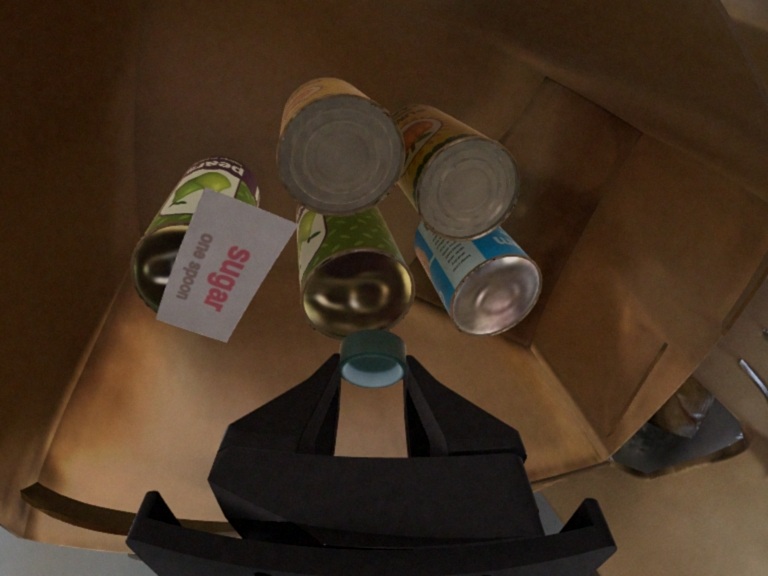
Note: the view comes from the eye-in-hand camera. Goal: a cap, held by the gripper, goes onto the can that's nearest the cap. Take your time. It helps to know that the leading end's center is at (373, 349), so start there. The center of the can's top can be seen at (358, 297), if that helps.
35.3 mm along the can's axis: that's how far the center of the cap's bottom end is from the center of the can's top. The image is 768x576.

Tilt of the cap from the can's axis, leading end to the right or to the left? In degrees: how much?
right, 14 degrees
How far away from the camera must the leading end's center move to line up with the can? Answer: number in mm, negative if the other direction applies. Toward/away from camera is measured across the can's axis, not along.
0
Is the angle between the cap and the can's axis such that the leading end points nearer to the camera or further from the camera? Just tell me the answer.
nearer
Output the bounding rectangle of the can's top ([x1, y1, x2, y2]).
[303, 250, 411, 337]
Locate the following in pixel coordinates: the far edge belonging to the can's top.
(368, 335)
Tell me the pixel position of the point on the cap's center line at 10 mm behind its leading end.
(372, 369)
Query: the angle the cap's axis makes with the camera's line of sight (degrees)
55 degrees
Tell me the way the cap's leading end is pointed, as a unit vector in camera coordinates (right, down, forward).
[0.00, -0.72, 0.69]
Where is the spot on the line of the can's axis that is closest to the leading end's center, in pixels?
(372, 348)
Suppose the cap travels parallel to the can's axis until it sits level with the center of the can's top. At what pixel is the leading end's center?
(359, 298)
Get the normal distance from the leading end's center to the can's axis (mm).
0 mm
